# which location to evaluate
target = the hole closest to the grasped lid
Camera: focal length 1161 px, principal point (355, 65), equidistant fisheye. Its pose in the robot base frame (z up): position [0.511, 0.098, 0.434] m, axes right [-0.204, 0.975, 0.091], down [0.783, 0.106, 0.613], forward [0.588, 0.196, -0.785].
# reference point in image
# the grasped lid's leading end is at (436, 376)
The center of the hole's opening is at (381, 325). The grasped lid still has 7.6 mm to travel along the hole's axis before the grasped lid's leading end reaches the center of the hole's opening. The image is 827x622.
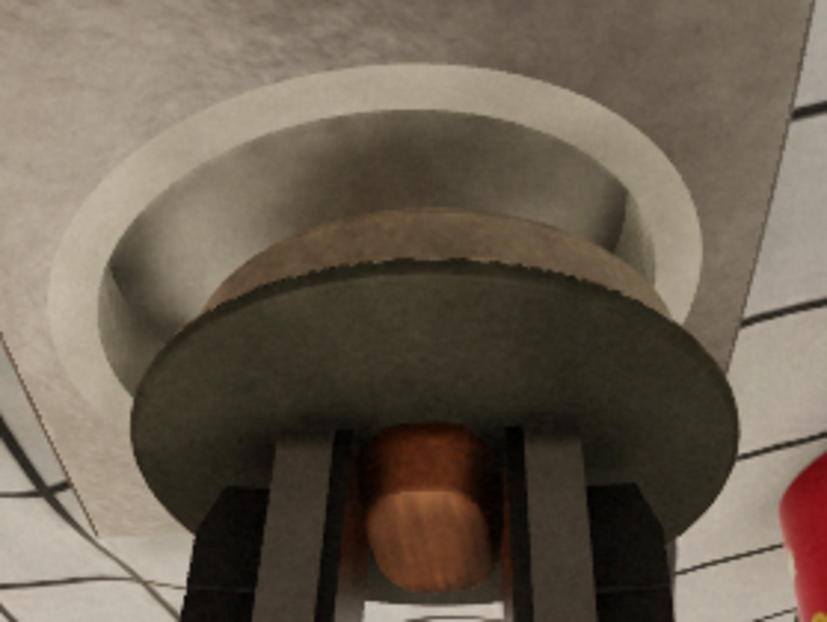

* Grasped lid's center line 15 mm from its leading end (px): (433, 496)
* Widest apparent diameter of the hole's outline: 561 px
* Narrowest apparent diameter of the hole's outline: 359 px
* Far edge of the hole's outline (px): (407, 469)
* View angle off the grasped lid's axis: 53 degrees
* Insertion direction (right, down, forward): [-0.09, -0.61, 0.78]
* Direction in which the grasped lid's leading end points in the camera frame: [0.06, -0.61, 0.79]
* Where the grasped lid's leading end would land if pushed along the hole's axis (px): (426, 321)
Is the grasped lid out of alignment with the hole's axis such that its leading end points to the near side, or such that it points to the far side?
Far side
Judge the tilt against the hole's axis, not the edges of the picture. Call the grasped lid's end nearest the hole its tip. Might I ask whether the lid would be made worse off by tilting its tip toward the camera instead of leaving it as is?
No
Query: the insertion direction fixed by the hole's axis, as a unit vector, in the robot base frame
[0.00, 0.00, -1.00]
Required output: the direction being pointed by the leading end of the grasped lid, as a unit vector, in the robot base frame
[-0.02, 0.15, -0.99]
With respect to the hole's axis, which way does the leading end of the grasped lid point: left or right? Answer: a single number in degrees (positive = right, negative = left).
9
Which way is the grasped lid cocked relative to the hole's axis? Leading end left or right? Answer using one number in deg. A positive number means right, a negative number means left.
9
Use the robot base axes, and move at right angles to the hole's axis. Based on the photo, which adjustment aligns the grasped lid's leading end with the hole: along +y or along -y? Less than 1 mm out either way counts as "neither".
-y
